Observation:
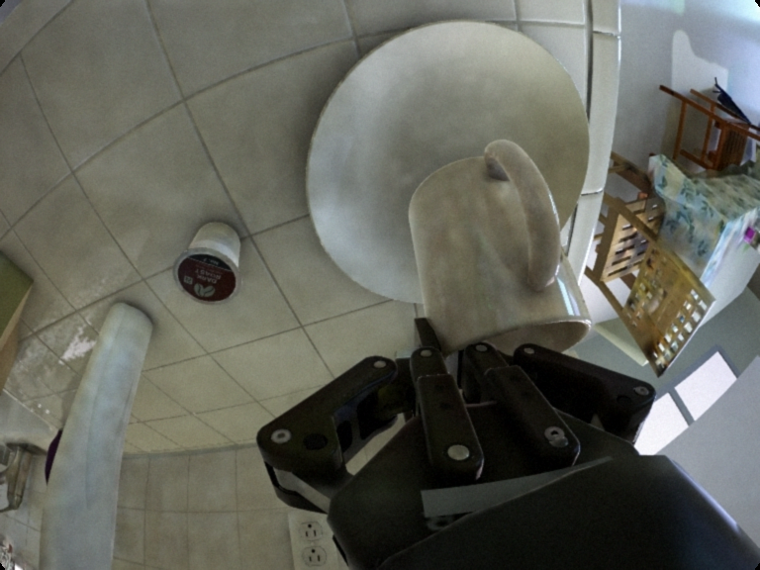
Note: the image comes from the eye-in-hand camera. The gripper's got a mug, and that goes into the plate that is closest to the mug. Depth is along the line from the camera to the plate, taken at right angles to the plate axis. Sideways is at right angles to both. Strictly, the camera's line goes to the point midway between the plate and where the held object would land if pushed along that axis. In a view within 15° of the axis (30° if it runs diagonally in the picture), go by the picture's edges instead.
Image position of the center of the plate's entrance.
[471, 186]
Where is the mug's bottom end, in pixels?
[470, 204]
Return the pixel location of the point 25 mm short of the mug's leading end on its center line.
[481, 235]
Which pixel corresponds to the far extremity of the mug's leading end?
[498, 231]
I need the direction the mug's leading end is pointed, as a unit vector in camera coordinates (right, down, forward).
[-0.08, -0.86, 0.50]
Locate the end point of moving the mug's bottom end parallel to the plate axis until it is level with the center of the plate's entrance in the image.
[461, 194]
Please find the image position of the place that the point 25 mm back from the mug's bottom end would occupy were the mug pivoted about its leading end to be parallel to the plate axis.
[488, 225]
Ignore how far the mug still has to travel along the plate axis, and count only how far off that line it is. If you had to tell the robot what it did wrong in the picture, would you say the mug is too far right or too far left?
I'd say it's too far left.
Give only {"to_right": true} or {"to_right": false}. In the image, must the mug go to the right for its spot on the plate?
{"to_right": true}
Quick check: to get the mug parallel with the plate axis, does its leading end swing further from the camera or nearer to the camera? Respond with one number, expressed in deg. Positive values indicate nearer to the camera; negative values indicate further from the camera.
-8
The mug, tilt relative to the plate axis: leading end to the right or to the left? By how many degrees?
17 degrees right
